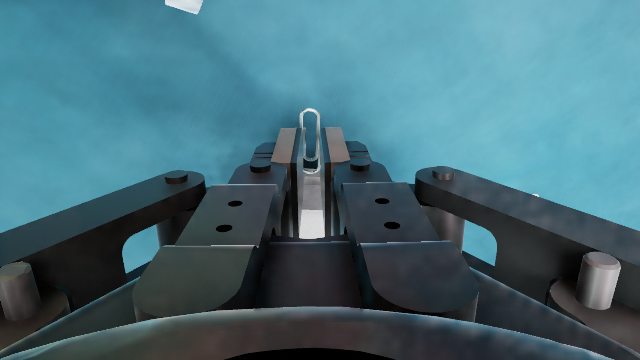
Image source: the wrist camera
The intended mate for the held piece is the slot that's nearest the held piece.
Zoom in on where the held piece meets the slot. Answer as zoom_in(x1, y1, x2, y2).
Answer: zoom_in(250, 110, 360, 220)
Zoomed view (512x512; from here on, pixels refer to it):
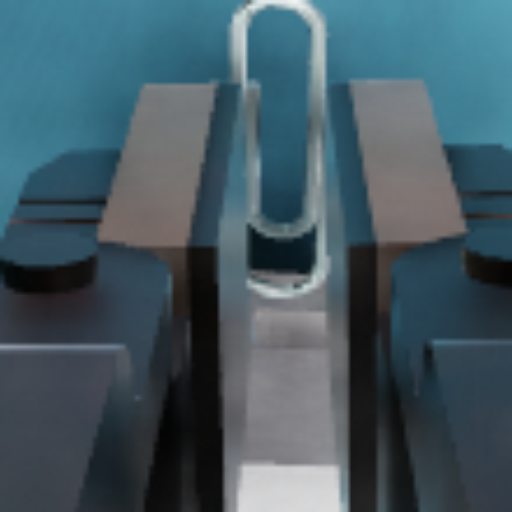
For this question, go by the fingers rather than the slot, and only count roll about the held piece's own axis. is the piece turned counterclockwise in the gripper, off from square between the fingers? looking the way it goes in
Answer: no
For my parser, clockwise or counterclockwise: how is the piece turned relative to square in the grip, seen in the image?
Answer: clockwise
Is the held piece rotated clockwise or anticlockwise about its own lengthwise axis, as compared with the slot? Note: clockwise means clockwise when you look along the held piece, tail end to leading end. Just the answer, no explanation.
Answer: Clockwise
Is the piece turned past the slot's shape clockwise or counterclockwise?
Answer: clockwise
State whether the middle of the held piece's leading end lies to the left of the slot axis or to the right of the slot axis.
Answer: Left
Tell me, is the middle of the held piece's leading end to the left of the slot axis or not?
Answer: Yes
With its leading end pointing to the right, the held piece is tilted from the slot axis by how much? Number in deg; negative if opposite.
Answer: 13
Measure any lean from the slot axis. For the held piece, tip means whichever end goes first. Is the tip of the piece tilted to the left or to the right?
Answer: The tip is tilted to the right.
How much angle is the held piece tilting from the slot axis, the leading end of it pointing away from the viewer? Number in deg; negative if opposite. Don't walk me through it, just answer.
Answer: -4
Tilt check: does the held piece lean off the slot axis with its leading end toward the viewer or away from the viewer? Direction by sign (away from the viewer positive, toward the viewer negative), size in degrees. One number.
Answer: -4
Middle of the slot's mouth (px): (316, 329)
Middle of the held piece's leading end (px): (277, 295)
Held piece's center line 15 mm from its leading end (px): (282, 143)
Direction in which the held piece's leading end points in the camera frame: [-0.04, 0.71, 0.71]
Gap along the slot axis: 3.0 mm
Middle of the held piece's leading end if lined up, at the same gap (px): (325, 306)
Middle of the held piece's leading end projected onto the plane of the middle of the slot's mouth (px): (269, 318)
